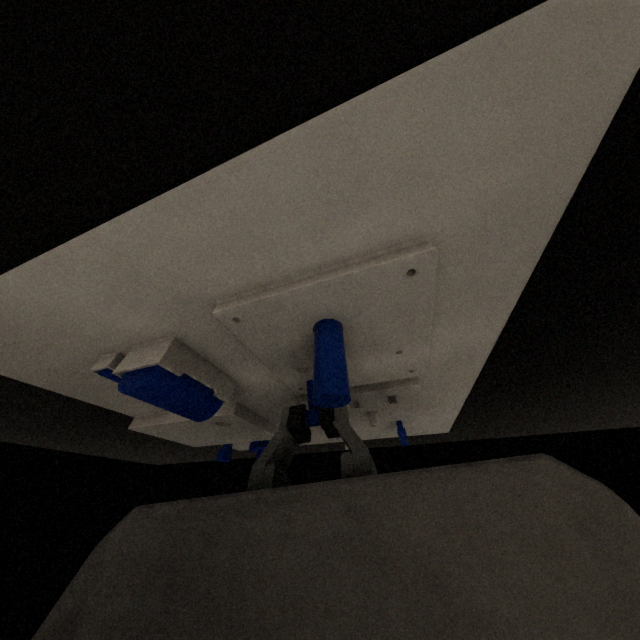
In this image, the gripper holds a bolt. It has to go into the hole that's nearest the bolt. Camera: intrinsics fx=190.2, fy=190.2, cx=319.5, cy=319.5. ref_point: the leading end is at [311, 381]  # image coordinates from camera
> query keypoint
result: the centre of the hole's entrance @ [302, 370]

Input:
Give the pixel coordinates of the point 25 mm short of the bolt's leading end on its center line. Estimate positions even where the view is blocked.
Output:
[315, 419]
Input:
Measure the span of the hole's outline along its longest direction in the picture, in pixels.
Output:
12 px
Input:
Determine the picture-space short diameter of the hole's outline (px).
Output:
6 px
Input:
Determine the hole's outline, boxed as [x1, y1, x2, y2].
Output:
[296, 367, 308, 373]
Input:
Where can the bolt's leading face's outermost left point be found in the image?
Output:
[306, 382]
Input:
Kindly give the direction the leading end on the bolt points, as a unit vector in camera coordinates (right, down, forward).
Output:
[-0.12, -0.79, 0.61]
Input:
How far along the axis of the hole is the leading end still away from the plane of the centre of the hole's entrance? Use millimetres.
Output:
7.9 mm
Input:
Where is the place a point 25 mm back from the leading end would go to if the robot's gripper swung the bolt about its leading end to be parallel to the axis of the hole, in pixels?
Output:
[311, 418]
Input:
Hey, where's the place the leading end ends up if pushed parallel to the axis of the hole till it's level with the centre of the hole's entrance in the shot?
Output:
[312, 371]
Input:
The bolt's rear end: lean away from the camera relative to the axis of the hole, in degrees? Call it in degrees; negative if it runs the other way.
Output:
6
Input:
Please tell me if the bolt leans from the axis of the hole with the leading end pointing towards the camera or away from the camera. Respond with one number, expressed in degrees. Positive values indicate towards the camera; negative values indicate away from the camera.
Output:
6
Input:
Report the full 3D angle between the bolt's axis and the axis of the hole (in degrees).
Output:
9°
